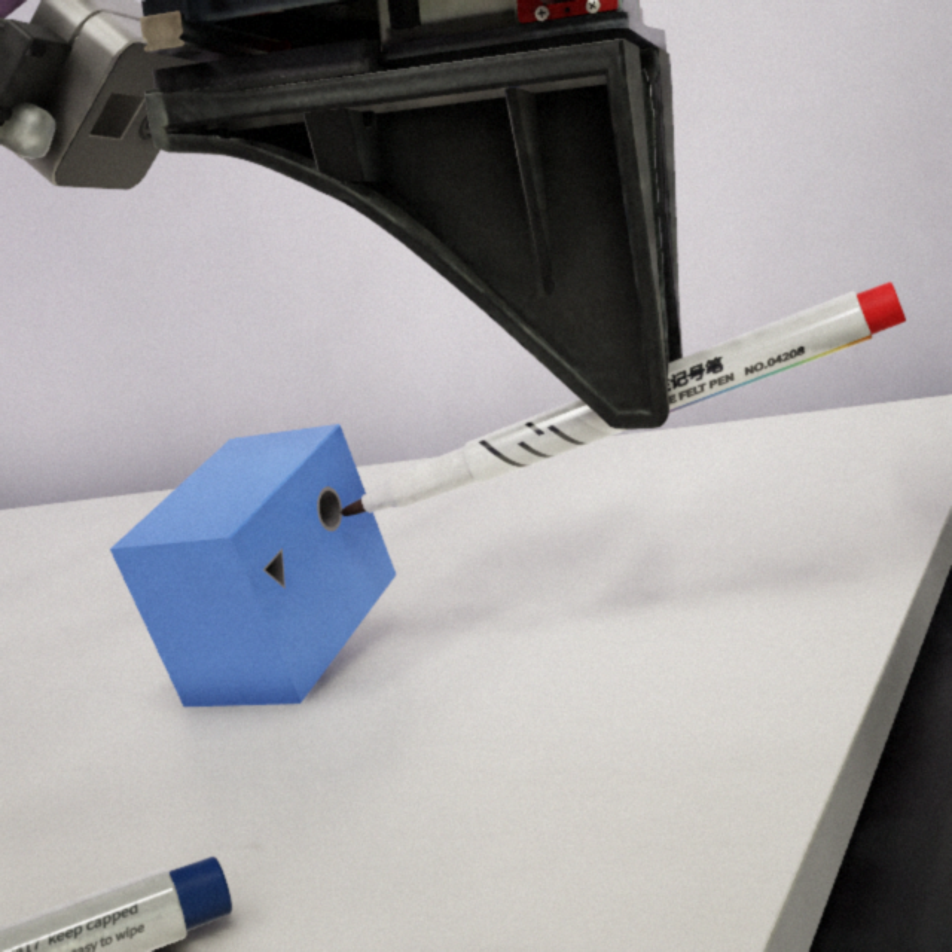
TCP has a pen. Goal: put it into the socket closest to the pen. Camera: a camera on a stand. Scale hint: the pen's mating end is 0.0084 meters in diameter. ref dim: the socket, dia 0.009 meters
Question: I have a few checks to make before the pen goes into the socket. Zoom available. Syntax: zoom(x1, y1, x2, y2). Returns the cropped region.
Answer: zoom(280, 440, 440, 600)
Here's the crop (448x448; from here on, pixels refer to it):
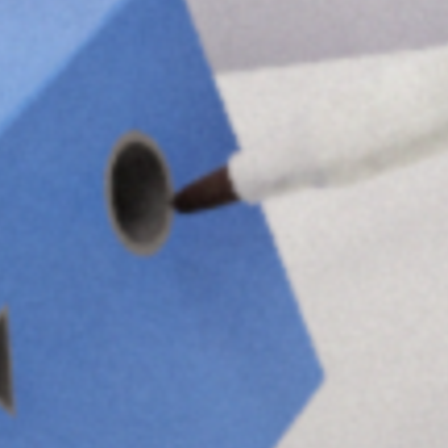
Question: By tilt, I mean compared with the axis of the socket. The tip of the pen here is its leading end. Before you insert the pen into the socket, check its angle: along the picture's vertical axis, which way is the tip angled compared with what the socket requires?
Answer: Down
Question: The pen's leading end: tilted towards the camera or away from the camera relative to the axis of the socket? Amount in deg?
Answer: 7° towards
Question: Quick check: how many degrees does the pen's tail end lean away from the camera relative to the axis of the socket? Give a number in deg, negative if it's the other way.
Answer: 7
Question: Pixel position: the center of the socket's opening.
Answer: (139, 193)
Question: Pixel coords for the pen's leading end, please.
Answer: (173, 205)
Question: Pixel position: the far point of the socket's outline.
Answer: (168, 190)
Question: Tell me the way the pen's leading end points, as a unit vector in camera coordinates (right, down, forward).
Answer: [-0.88, 0.33, 0.33]
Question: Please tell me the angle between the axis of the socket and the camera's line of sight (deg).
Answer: 57
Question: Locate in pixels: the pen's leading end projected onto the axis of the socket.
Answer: (165, 191)
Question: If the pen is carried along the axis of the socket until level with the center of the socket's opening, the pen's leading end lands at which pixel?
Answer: (148, 208)
